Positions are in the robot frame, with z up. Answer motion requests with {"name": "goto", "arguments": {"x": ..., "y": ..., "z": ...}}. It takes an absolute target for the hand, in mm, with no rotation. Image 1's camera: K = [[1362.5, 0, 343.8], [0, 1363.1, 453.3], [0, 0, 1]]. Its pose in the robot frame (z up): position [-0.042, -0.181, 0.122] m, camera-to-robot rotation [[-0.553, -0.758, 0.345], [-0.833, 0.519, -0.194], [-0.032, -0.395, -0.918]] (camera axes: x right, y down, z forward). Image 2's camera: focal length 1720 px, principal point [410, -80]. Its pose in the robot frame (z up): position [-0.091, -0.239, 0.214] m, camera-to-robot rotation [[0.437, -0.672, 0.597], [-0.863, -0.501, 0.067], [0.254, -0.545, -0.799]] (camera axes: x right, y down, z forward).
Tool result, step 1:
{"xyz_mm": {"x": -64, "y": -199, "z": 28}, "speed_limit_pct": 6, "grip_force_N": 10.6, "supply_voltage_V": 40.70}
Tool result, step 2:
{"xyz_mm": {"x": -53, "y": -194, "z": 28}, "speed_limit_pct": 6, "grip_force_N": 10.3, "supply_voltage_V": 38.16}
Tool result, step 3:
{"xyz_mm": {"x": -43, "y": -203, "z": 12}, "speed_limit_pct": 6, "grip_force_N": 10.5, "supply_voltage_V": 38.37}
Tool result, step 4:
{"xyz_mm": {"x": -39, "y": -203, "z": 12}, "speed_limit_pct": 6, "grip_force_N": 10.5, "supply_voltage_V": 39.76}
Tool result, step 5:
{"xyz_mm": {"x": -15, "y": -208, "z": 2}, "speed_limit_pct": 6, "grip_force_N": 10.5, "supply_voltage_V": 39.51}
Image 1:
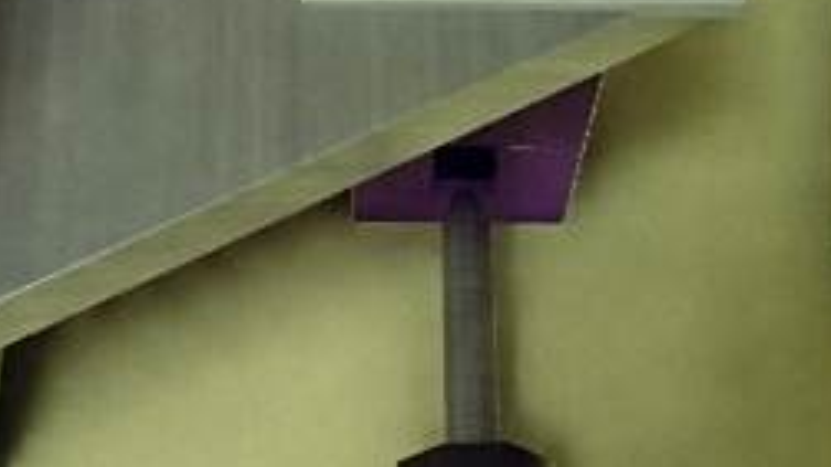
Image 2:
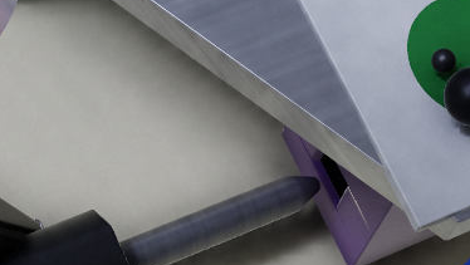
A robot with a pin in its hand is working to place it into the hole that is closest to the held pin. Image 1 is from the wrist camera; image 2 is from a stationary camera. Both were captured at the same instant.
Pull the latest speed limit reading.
6%

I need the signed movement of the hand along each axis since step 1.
{"x": 49, "y": -9, "z": -26}
